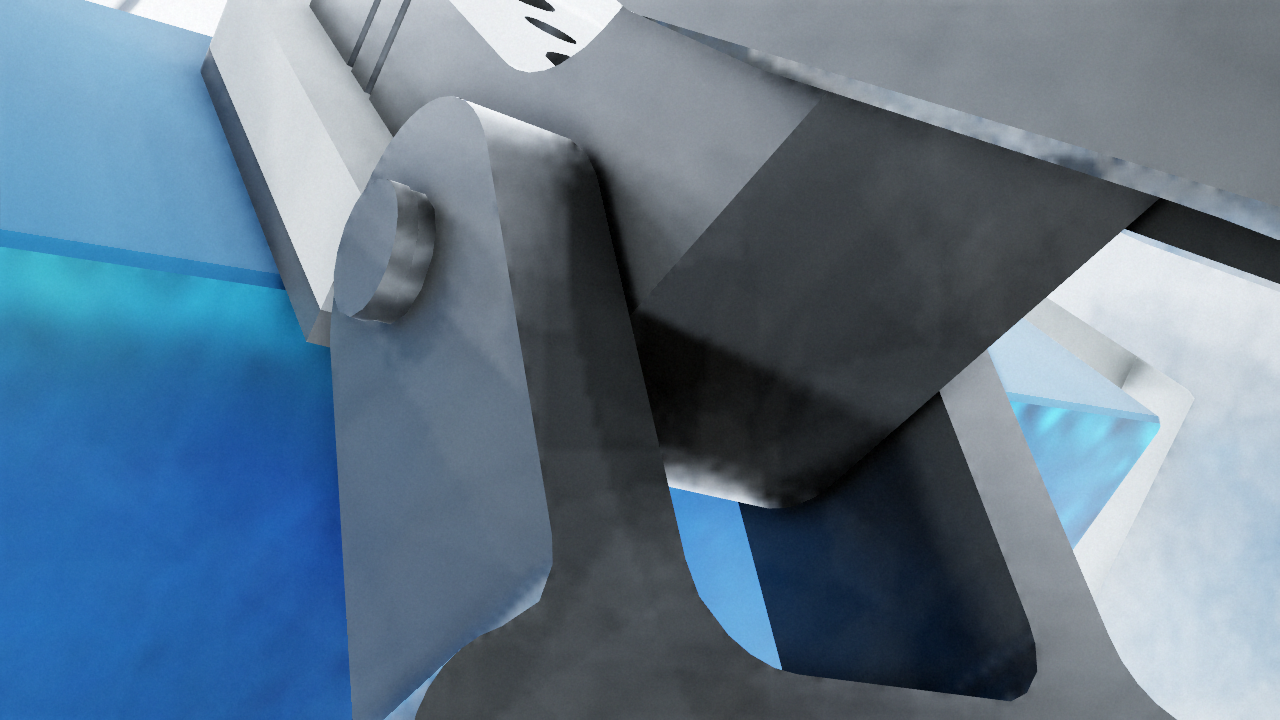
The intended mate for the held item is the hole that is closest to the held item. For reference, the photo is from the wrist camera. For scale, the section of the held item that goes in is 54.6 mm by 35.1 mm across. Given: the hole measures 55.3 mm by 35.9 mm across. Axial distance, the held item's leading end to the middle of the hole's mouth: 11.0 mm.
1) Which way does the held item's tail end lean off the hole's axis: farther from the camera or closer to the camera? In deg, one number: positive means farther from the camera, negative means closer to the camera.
-17
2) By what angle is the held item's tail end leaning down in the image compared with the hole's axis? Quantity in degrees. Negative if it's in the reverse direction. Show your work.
Leading end at [900, 529]
50 mm back along its center line: [572, 529]
If it were straight, that would be at [482, 525]
The difference has a component of 2.9 px down in the image
At about 11.44 px/mm, that's 2.9 / 11.44 = 0.3 mm
Its tail end leans asin(0.3 / 50) = 0° that way
So: 0
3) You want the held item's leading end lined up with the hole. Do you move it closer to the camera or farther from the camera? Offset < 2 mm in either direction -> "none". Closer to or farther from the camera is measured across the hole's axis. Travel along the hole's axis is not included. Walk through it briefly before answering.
Leading end at [900, 529], hole at [976, 531]
Gap along the axis ≈ 11.0 mm
Pushed straight in, it lands at [974, 530]
Its miss has a component of 1.4 px farther from the camera
Scale that way ≈ 6.23 px/mm
Offset = 1.4 / 6.23 = 0.2 mm
So: none
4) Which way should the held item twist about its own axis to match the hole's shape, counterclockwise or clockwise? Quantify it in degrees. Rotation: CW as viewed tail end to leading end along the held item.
counterclockwise, 5 degrees
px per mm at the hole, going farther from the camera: 6.2
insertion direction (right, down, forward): [0.87, 0.07, 0.49]
